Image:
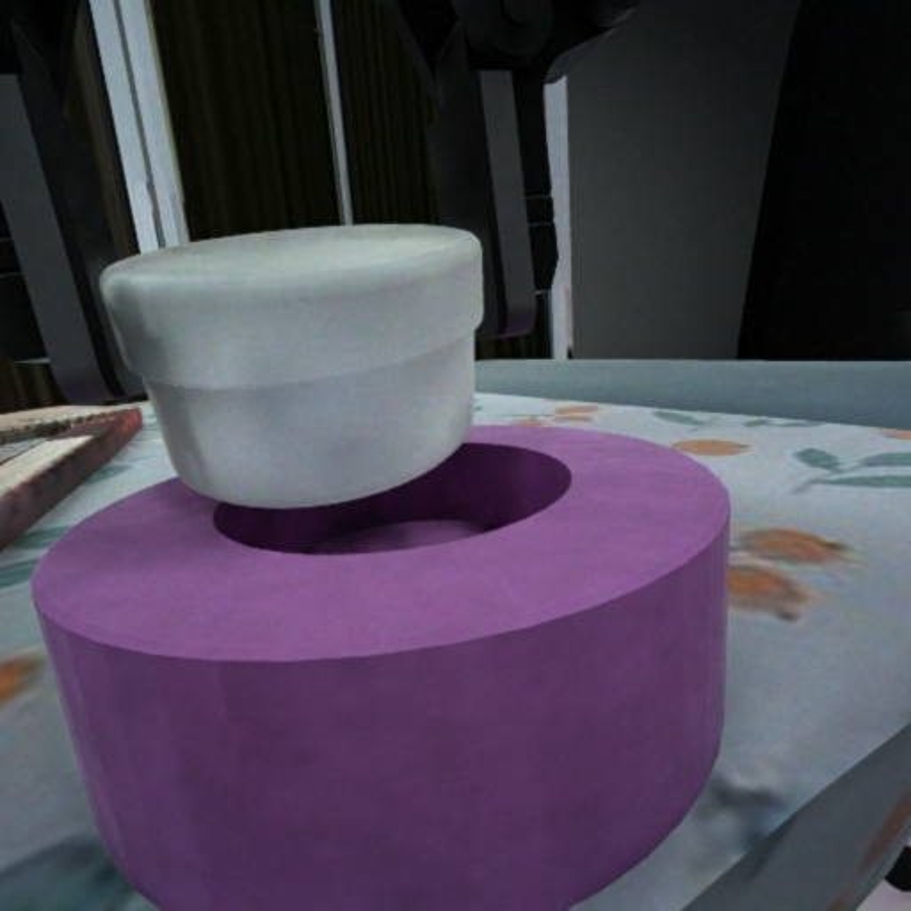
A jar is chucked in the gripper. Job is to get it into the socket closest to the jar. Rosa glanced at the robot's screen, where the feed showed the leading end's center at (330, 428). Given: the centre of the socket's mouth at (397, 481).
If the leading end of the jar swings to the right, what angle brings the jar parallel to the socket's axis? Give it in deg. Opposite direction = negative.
-1
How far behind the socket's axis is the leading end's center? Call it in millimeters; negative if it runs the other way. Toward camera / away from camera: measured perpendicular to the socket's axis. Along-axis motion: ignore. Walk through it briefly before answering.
Leading end at (330, 428), socket at (397, 481)
Gap along the axis ≈ 9.1 mm
Pushed straight in, it lands at (337, 479)
Its miss has a component of 10.0 px away from the viewer
Scale that way ≈ 1.47 px/mm
Offset = 10.0 / 1.47 = 6.8 mm
Answer: 6.8
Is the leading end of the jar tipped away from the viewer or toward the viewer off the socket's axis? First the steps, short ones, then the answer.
If it were straight, the jar would be seen about 81° from end-on
It's seen about 66° from end-on
Its back end leans 81 - 66 = 15° toward the viewer, so its leading end points away from the viewer
Answer: away
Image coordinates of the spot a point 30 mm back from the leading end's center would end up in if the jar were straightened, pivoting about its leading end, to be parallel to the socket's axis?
(305, 246)
